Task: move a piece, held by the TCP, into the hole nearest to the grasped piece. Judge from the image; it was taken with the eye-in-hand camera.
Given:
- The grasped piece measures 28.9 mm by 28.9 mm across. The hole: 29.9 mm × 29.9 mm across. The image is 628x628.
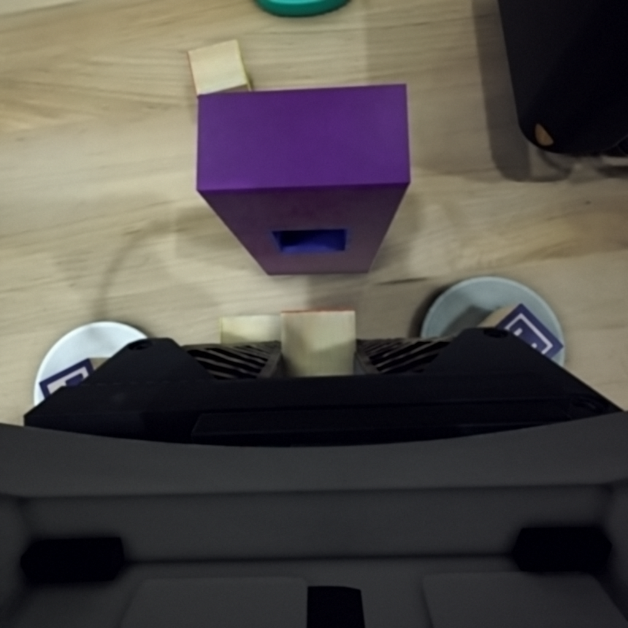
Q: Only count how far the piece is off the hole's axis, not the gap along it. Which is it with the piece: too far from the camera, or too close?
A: Too far from the camera, 3.3 mm.

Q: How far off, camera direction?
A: 3.3 mm too far from the camera.

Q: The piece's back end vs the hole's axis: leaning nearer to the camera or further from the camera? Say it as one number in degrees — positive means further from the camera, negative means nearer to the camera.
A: 1.3

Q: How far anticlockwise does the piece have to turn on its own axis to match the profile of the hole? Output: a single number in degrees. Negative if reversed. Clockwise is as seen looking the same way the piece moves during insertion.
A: 2.5

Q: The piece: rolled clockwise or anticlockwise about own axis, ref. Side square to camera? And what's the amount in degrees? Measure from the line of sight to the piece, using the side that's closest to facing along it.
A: 0.3 degrees clockwise

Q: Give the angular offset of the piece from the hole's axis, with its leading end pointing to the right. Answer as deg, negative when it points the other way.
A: -0.9
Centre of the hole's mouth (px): (311, 241)
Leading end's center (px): (317, 313)
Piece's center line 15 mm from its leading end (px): (318, 348)
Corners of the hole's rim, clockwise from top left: (271, 231), (347, 228), (344, 250), (282, 252)
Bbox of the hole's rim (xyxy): [271, 228, 347, 252]
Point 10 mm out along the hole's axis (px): (311, 264)
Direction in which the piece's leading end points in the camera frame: [-0.03, -1.00, 0.09]

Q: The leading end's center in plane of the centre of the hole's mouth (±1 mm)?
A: No
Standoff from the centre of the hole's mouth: 30.7 mm
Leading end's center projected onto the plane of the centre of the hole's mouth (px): (316, 244)
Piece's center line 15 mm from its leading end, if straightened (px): (318, 348)
